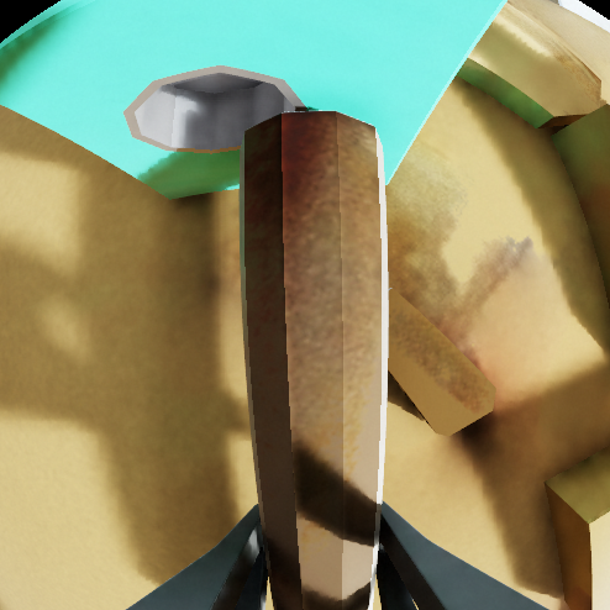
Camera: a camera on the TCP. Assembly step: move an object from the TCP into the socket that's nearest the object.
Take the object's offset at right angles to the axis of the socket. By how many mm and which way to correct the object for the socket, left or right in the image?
23 mm left

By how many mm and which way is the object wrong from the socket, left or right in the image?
23 mm right

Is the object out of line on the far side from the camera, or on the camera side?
On the far side from the camera, 9 mm.

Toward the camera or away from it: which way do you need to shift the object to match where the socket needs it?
Toward

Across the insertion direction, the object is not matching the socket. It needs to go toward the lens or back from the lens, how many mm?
Toward the lens, 9 mm.
